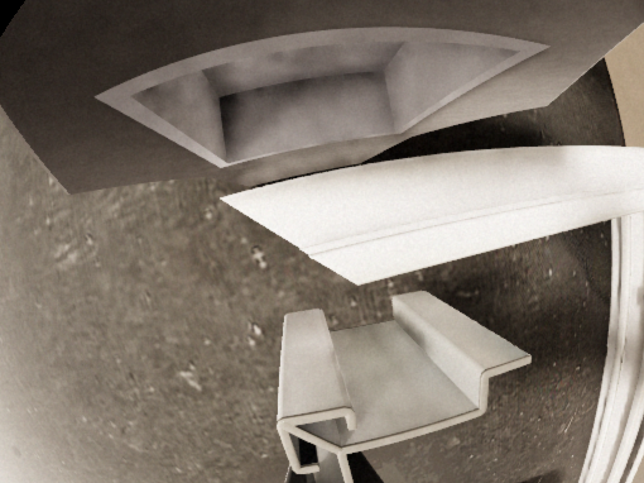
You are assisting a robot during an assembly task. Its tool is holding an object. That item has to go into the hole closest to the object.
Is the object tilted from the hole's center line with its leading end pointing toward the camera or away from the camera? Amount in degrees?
Away, 1°

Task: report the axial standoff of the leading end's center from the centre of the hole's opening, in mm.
51.1 mm

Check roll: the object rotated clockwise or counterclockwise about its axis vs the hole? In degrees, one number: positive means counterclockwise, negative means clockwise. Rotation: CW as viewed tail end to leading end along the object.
0

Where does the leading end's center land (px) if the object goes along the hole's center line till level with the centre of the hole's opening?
(335, 120)

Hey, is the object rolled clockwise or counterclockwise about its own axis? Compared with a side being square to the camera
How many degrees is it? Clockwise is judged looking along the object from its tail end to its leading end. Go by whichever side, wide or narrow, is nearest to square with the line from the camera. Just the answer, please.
Clockwise, 12°

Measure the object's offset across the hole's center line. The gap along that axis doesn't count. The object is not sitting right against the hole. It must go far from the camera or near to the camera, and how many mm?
Near to the camera, by 6.9 mm.

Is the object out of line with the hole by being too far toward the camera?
No

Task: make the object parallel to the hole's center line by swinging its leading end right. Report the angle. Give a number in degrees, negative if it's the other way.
-5

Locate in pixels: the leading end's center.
(376, 332)

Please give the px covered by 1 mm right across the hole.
4.9

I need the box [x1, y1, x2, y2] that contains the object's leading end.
[274, 289, 531, 420]

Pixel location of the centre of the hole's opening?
(320, 114)
